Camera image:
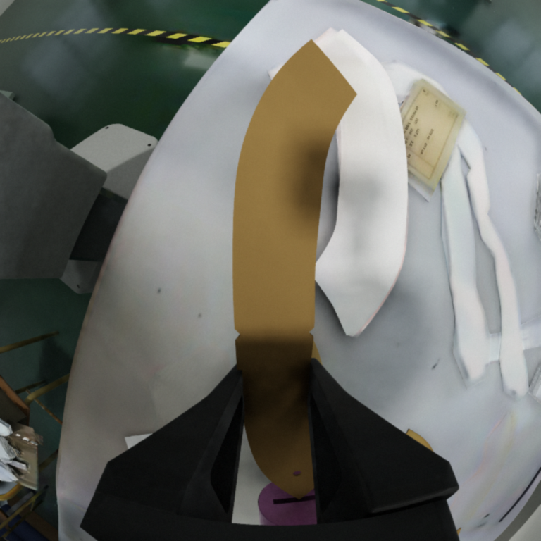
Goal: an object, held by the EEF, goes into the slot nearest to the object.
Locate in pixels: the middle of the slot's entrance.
(299, 499)
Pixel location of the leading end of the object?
(299, 498)
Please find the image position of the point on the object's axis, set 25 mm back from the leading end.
(301, 477)
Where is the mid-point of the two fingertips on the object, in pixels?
(276, 371)
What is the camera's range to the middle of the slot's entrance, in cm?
18.8 cm
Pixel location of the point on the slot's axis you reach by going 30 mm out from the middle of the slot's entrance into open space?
(301, 466)
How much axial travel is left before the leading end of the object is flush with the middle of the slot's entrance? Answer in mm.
3.5 mm
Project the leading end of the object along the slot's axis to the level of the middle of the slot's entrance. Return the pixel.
(298, 502)
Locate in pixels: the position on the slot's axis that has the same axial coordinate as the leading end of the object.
(300, 495)
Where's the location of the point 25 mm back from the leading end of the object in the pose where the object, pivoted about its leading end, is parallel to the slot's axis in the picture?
(300, 471)
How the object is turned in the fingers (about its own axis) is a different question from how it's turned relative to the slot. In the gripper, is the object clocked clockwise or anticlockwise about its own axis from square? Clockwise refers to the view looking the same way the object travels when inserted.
anticlockwise
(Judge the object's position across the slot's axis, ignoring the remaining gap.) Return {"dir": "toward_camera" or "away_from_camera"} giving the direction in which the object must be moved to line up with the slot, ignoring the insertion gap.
{"dir": "away_from_camera"}
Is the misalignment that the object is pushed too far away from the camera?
No
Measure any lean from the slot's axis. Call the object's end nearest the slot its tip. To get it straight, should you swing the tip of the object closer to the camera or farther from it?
closer
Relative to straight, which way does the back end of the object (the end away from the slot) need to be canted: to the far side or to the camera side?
Far side
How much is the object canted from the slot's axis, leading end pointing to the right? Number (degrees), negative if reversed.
-2
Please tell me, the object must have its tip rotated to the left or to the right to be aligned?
To the right.
